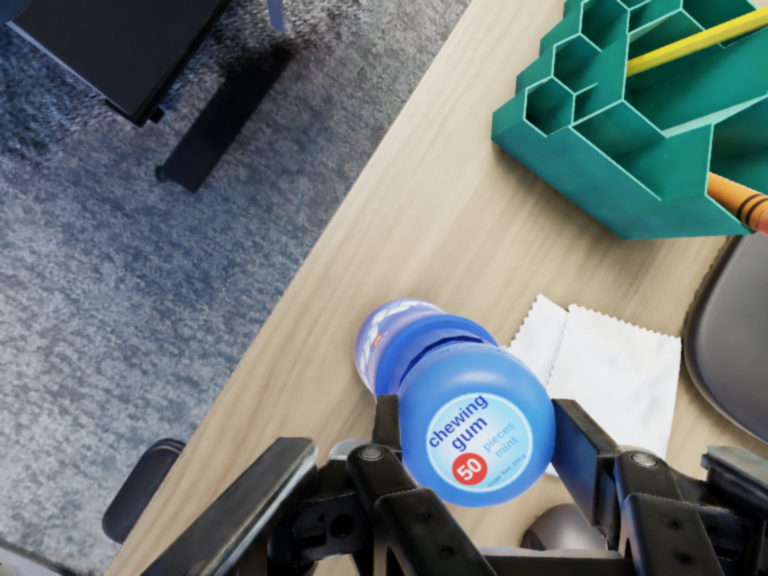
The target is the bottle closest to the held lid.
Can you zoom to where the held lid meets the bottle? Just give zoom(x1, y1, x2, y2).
zoom(380, 290, 630, 540)
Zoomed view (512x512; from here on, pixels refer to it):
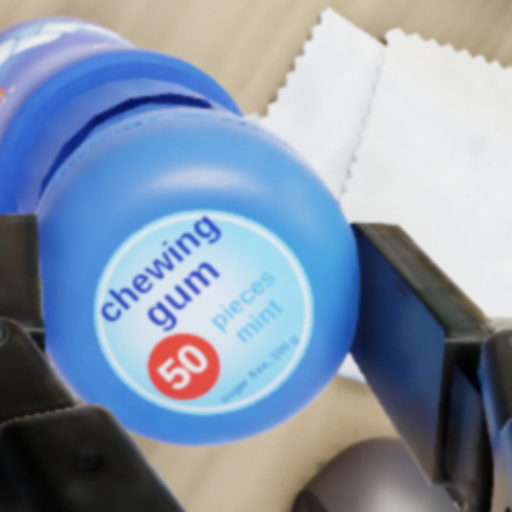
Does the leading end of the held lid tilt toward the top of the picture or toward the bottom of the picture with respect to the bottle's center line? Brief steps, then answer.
Leading end at (183, 257)
20 mm back along its center line: (201, 312)
If it were straight, that would be at (228, 301)
The difference has a component of 10.5 px toward the bottom of the picture
At about 6.34 px/mm, that's 10.5 / 6.34 = 1.7 mm
Its rear end leans asin(1.7 / 20) = 5° that way, so its leading end points toward the top of the picture
So: up
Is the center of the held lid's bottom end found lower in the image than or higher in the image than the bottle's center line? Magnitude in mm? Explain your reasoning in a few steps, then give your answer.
Leading end at (183, 257), bottle at (163, 220)
Gap along the axis ≈ 6.6 mm
Pushed straight on, it lands at (170, 245)
Its miss has a component of 25.5 px toward the bottom of the picture
Scale that way ≈ 5.43 px/mm
Offset = 25.5 / 5.43 = 4.7 mm
So: 4.7 mm lower
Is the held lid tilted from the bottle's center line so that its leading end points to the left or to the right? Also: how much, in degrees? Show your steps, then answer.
Leading end at (183, 257)
20 mm back along its center line: (201, 312)
If it were straight, that would be at (228, 301)
The difference has a component of 26.2 px to the left
At about 6.2 px/mm, that's 26.2 / 6.2 = 4.2 mm
Its rear end leans asin(4.2 / 20) = 12° that way, so its leading end points to the right
So: 12° right
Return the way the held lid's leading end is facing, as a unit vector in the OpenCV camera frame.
[0.04, -0.16, 0.99]
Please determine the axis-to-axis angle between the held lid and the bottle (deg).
13
